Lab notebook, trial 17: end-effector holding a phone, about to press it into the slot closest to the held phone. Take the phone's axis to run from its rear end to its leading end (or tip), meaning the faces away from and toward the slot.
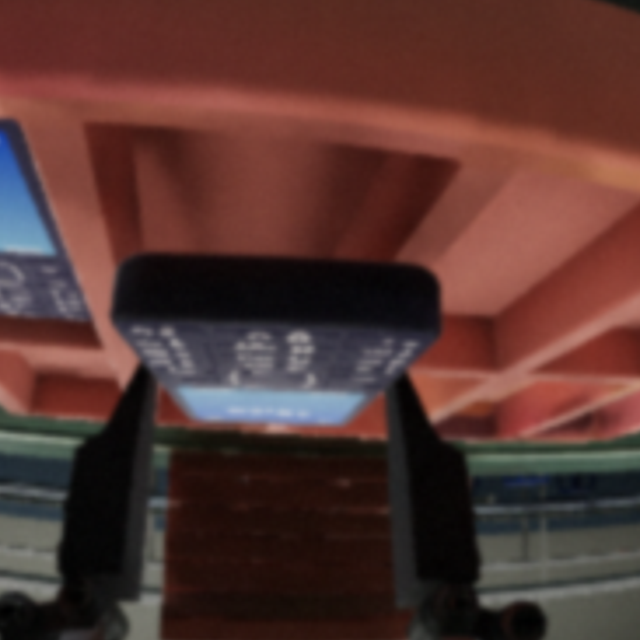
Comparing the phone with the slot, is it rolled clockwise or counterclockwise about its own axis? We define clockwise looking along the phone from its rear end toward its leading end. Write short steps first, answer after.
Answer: Across its leading end, its midline runs from (174, 339) to (371, 347)
Matched to the slot, that would run from (173, 336) to (369, 349)
So it's rolled about 6° counterclockwise
Answer: counterclockwise
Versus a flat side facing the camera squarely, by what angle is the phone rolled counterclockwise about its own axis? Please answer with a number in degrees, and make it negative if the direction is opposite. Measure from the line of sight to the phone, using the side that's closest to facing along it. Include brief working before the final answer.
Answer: Across its leading end, its midline runs from (174, 339) to (371, 347)
Square to the camera, that would run from (174, 339) to (371, 347)
So it's rolled about 0°
Answer: 0
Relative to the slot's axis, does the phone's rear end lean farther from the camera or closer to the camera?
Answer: farther
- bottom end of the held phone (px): (272, 343)
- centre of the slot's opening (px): (242, 288)
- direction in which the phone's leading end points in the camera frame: [0.03, -0.95, 0.30]
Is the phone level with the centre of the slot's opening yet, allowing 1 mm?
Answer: no
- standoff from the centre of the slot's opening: 13.7 mm
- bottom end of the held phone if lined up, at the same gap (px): (239, 339)
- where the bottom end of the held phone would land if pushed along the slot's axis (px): (274, 293)
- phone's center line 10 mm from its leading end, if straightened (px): (271, 381)
